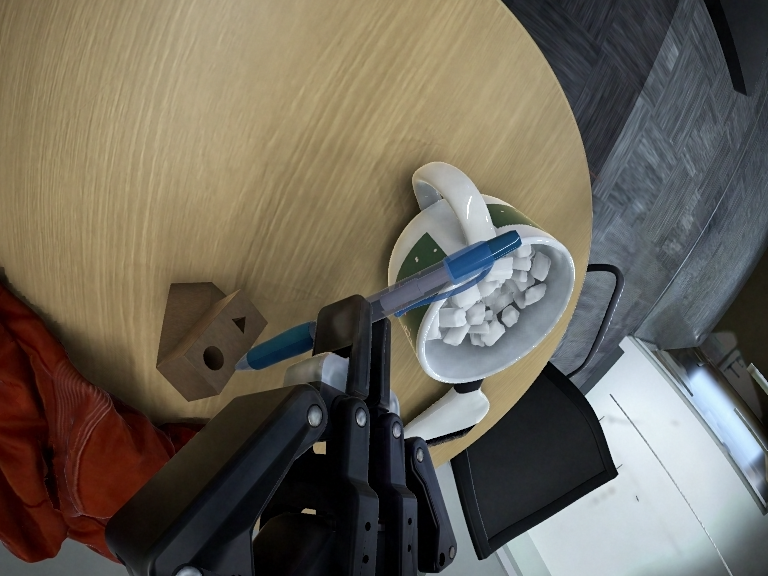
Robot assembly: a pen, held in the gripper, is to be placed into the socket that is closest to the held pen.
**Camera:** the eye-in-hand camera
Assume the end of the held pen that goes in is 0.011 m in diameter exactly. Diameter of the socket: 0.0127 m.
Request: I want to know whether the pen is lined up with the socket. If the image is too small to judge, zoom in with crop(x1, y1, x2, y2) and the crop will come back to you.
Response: crop(180, 320, 300, 440)
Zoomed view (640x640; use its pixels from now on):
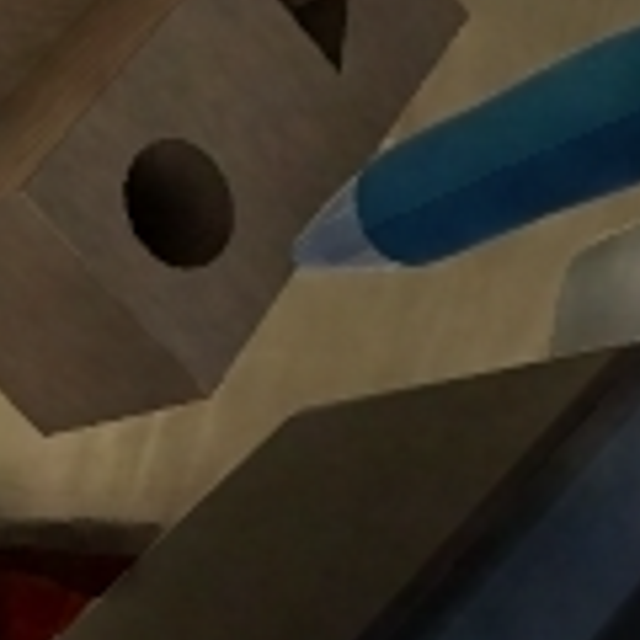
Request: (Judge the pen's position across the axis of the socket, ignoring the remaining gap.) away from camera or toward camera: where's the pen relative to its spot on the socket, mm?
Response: away from camera, 2 mm
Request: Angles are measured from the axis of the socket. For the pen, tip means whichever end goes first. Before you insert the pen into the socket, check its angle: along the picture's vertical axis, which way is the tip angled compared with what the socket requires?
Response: Down
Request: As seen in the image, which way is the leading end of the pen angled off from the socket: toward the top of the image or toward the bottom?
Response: bottom
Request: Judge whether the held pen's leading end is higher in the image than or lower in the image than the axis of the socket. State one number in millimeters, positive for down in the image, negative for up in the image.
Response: 8
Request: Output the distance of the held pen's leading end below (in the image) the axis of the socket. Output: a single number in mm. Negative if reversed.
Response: 8
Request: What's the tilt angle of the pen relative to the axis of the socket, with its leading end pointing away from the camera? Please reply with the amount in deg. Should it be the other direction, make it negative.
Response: -4
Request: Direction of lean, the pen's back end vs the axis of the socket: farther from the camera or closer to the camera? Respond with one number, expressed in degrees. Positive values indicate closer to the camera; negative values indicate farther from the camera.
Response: -4
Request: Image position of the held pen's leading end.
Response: (295, 258)
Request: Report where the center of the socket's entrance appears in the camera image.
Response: (180, 203)
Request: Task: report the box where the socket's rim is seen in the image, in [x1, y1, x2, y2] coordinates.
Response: [124, 138, 233, 269]
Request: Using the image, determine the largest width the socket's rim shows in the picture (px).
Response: 134
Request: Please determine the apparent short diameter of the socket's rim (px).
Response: 104
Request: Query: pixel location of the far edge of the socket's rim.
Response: (229, 187)
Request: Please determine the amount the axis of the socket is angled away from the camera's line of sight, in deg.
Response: 35
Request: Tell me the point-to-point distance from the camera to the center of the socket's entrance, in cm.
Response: 18.6 cm
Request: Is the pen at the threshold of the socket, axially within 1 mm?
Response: no
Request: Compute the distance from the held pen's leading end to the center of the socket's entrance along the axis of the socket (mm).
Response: 11
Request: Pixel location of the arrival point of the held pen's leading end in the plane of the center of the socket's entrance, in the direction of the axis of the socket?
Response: (227, 280)
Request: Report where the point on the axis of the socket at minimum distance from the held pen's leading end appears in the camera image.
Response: (246, 178)
